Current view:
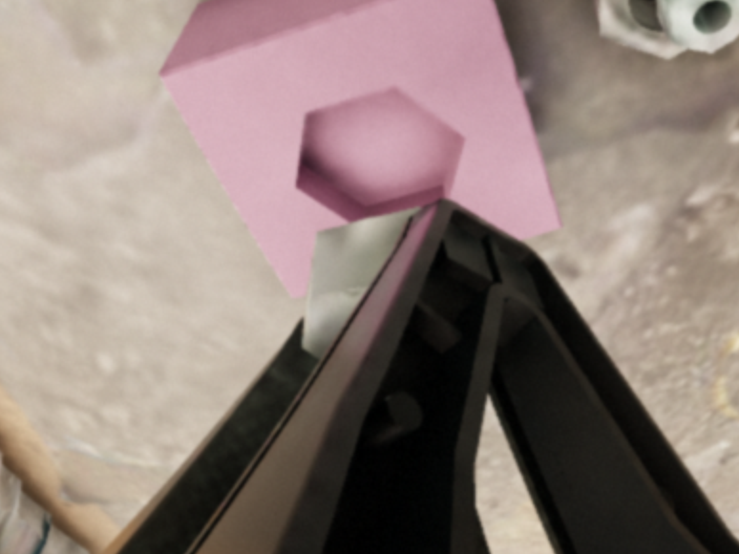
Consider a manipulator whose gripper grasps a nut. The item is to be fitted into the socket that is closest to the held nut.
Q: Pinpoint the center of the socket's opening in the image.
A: [378, 164]
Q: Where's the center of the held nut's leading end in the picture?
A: [398, 268]
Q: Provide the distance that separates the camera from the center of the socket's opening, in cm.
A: 10.1 cm
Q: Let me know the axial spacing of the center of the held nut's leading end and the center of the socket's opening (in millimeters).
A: 23.7 mm
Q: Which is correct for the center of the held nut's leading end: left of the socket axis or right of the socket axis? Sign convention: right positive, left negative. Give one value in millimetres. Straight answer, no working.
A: 2.4
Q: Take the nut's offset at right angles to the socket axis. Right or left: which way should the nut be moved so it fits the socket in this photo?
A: left
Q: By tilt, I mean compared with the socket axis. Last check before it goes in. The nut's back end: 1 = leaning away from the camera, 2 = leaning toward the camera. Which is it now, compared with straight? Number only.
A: 1
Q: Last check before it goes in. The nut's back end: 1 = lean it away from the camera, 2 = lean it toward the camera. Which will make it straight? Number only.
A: 2
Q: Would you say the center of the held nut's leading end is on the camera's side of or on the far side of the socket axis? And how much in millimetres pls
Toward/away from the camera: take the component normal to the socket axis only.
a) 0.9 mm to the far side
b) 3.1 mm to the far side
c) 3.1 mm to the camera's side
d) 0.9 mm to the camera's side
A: c
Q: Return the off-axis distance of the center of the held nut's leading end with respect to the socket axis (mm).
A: 3.9 mm
